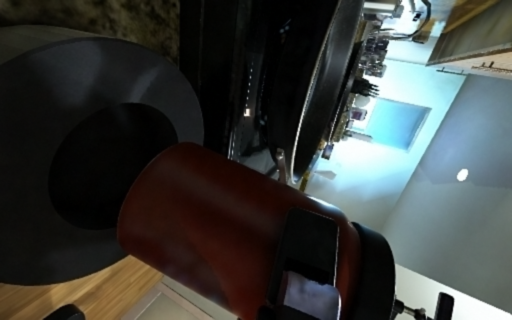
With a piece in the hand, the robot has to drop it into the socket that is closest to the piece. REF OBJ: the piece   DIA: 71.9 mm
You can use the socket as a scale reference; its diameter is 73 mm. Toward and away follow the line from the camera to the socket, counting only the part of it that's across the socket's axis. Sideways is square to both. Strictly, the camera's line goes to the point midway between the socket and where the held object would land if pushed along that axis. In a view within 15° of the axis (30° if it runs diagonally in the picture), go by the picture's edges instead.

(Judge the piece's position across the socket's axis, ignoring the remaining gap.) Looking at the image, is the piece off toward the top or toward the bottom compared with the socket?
It's off toward the bottom of the image.

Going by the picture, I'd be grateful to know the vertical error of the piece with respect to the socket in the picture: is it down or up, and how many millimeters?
Down, 4 mm

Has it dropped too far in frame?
Yes

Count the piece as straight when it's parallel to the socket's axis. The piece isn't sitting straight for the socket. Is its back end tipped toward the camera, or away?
Away

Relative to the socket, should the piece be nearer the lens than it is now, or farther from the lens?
Nearer

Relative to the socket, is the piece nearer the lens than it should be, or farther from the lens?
Farther

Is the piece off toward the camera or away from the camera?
away from the camera
